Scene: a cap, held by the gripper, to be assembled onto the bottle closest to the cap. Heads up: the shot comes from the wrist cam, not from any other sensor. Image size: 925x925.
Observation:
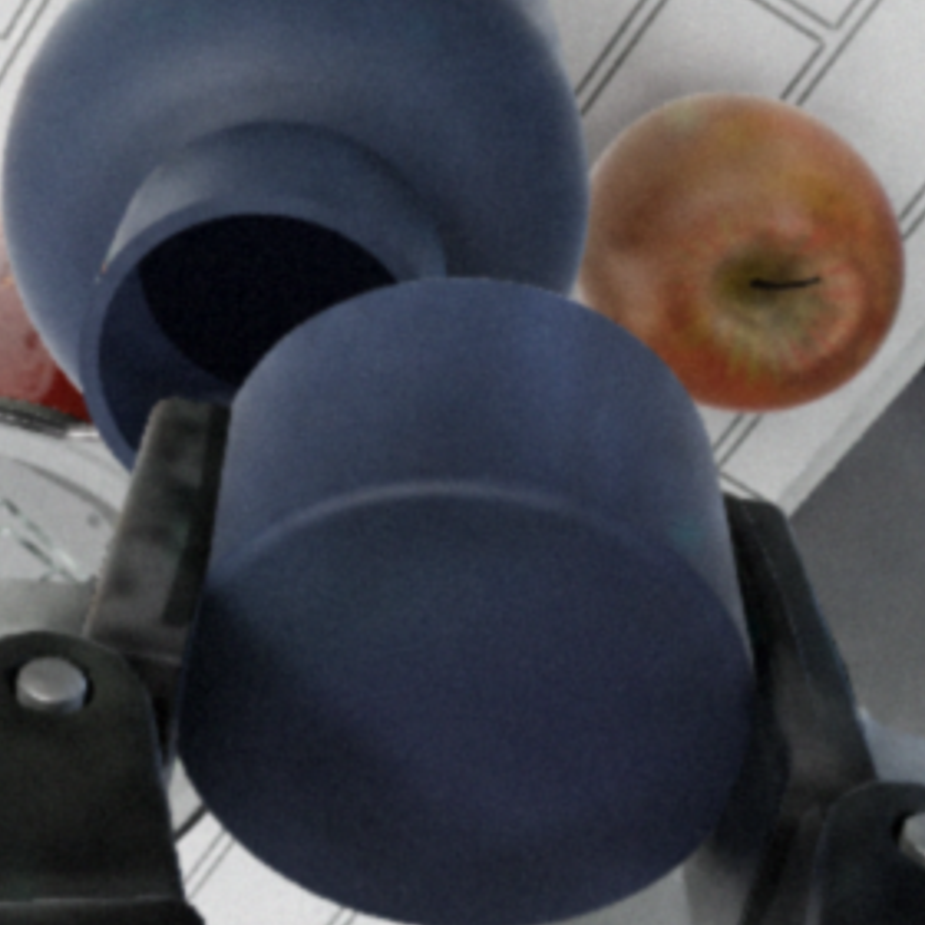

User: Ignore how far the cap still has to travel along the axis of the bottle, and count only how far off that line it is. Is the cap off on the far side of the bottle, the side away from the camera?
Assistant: No
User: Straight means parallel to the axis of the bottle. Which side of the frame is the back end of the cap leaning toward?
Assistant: Left
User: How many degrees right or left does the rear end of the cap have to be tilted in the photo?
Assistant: 2° right.
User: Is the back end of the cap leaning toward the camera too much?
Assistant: No
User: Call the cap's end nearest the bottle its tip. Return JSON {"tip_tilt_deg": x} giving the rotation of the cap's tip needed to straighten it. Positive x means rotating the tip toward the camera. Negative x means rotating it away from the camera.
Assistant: {"tip_tilt_deg": -7}
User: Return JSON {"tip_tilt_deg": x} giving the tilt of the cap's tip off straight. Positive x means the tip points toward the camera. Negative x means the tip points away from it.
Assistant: {"tip_tilt_deg": 7}
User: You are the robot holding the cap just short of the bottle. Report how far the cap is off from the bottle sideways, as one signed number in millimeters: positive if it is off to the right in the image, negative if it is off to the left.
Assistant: +19 mm
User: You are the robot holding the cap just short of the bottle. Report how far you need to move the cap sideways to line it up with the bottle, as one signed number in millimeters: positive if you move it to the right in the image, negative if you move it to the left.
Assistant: -19 mm
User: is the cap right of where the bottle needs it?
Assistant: yes
